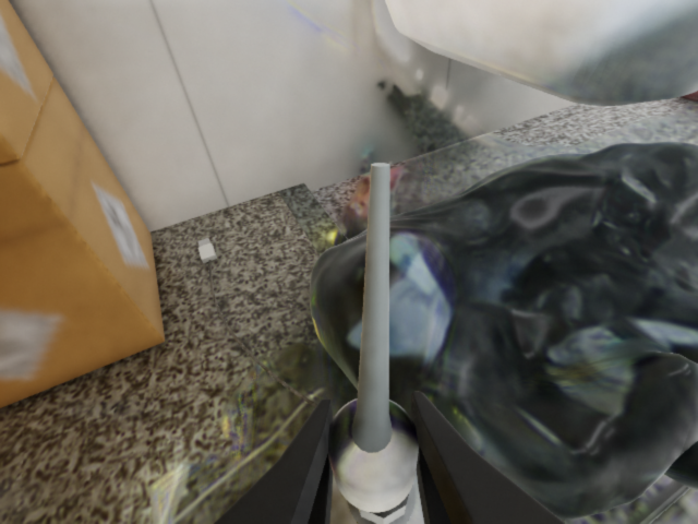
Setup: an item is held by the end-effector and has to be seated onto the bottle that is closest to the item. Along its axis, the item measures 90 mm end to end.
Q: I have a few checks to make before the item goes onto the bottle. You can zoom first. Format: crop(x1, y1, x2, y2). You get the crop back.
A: crop(300, 294, 530, 524)
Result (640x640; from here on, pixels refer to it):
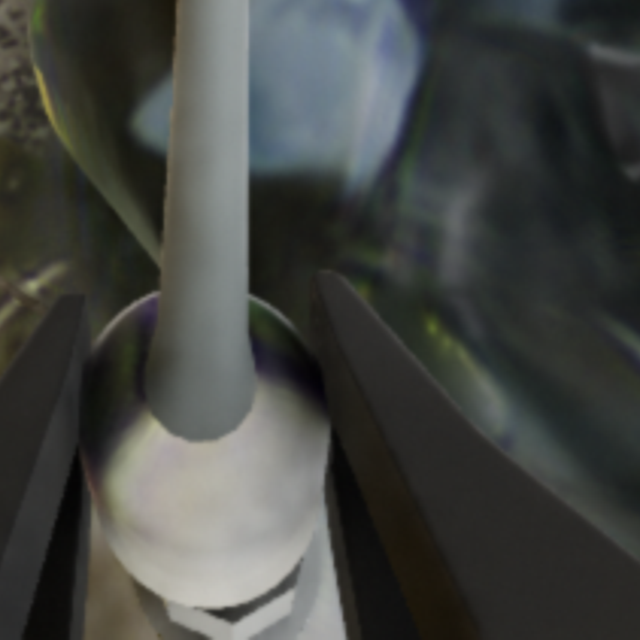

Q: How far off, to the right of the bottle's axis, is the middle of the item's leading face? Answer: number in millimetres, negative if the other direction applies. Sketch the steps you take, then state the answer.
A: Bottom at (206, 472), bottle at (223, 516)
Gap along the axis ≈ 7.6 mm
Pushed straight on, it lands at (207, 492)
Its miss has a component of 15.4 px left
Scale that way ≈ 8.73 px/mm
Offset = 15.4 / 8.73 = 1.8 mm
Answer: -1.8

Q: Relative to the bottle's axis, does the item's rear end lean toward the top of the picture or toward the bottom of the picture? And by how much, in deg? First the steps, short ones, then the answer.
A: Bottom at (206, 472)
50 mm back along its center line: (190, 233)
If it were straight, that would be at (194, 270)
The difference has a component of 38.3 px toward the top of the picture
At about 12.69 px/mm, that's 38.3 / 12.69 = 3.0 mm
Its rear end leans asin(3.0 / 50) = 3° that way, so its bottom points toward the bottom of the picture
Answer: 3° up

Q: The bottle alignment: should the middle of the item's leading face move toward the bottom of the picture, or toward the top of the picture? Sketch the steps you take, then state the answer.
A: Bottom at (206, 472), bottle at (223, 516)
Gap along the axis ≈ 7.6 mm
Pushed straight on, it lands at (207, 492)
Its miss has a component of 24.9 px toward the top of the picture
Scale that way ≈ 9.91 px/mm
Offset = 24.9 / 9.91 = 2.5 mm
Answer: down

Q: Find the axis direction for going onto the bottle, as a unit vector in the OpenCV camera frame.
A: [0.07, 0.70, 0.71]

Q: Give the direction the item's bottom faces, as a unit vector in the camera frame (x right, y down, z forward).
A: [0.07, 0.74, 0.66]

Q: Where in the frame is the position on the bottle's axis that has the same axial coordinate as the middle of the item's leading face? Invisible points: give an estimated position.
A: (223, 498)
